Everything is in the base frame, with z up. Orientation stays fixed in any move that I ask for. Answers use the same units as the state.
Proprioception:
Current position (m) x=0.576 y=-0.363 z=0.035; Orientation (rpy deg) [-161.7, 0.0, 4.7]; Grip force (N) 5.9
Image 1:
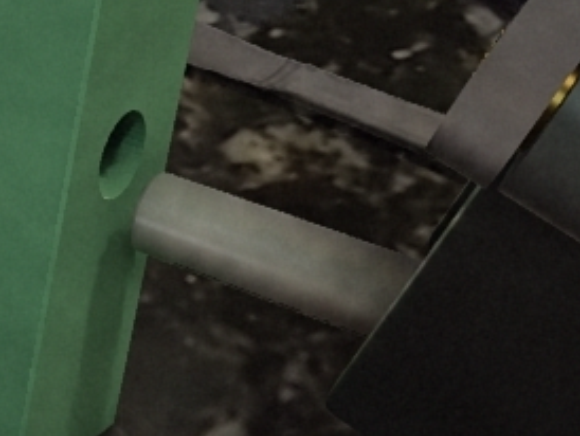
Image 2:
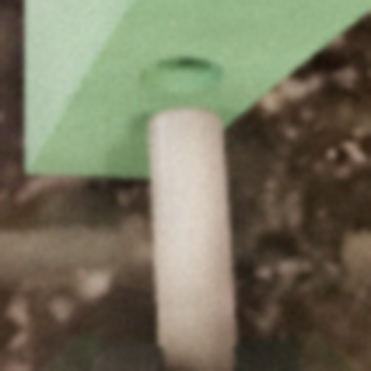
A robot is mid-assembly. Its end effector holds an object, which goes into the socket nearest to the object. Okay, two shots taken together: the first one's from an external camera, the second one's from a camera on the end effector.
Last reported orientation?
[-161.7, 0.0, 4.7]
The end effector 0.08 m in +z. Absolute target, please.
x=0.576 y=-0.363 z=0.115
